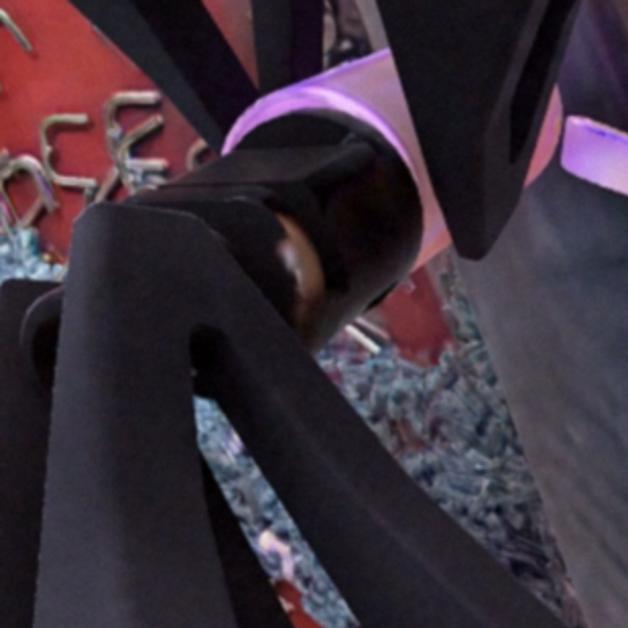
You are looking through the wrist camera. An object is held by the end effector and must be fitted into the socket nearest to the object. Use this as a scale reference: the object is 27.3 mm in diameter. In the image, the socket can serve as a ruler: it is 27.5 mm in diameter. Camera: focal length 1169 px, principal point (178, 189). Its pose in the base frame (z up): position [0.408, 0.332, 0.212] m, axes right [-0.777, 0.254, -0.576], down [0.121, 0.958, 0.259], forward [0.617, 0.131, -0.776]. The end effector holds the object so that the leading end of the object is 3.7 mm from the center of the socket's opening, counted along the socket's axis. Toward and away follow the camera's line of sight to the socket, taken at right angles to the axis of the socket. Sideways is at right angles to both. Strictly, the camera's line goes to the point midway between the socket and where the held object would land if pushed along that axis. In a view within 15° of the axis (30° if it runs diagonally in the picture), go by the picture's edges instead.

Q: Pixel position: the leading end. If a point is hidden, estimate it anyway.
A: (327, 208)

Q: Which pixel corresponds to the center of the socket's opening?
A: (311, 202)

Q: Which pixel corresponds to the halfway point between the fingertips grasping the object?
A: (90, 250)

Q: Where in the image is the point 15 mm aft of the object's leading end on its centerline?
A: (270, 243)

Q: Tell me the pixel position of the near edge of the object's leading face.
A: (410, 162)

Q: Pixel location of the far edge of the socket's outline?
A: (239, 242)

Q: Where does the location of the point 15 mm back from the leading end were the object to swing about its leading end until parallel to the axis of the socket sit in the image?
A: (268, 241)

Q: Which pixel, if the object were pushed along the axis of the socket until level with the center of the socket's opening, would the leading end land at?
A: (340, 200)

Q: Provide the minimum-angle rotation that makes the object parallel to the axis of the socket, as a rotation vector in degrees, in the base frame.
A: [1, 1, 0]

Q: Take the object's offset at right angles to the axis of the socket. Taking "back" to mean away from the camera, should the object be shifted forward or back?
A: back
